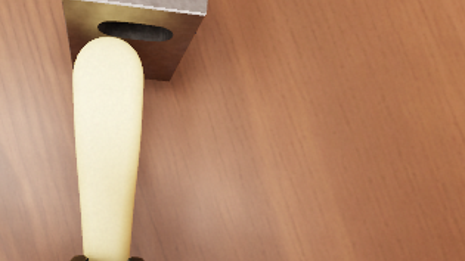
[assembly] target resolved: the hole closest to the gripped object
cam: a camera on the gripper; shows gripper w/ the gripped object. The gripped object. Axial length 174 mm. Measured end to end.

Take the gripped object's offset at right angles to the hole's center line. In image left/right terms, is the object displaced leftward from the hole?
Yes
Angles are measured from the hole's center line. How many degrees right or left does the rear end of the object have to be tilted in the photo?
5.4° left.
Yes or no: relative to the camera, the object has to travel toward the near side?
Yes
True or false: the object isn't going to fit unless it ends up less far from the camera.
True
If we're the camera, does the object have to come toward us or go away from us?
toward us
